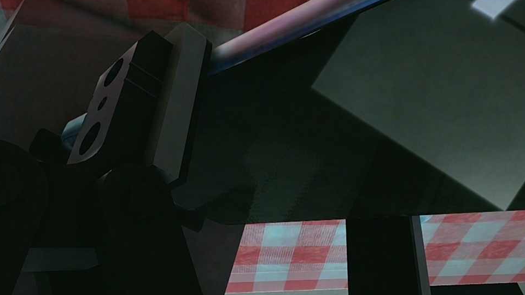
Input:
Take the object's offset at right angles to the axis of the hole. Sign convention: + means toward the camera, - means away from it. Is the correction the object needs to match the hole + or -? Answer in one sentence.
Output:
The correction is +.

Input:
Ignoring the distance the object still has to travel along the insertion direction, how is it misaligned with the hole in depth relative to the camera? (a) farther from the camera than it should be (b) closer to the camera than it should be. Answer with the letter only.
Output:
a
